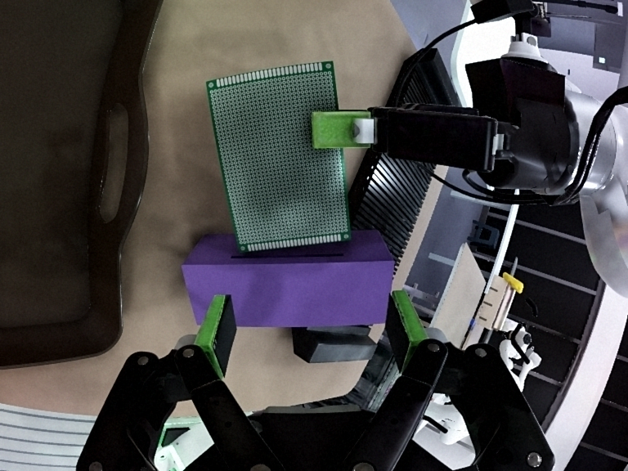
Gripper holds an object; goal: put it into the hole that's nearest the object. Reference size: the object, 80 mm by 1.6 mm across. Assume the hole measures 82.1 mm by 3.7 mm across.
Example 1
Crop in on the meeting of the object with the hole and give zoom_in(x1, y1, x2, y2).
zoom_in(140, 40, 460, 360)
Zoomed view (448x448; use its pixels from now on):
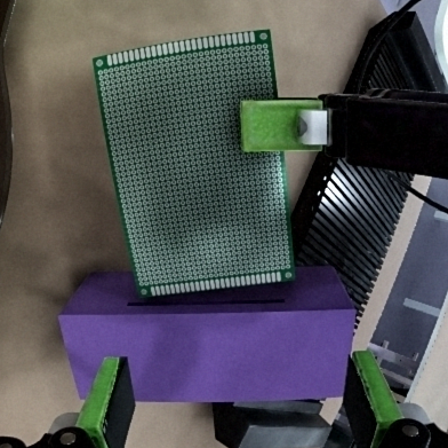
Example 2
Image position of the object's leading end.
(216, 288)
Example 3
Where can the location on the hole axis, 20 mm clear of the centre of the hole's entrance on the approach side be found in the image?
(202, 266)
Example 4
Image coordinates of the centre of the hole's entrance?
(204, 303)
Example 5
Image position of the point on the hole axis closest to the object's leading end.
(203, 288)
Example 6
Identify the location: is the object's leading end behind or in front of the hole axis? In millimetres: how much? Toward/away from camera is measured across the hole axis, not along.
In front, 0.7 mm
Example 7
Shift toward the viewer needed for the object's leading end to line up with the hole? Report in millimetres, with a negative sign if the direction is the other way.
-0.7
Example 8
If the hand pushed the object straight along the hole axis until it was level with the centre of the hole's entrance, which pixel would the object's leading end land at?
(216, 302)
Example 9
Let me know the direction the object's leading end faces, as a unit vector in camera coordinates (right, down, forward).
[0.12, 0.91, 0.40]
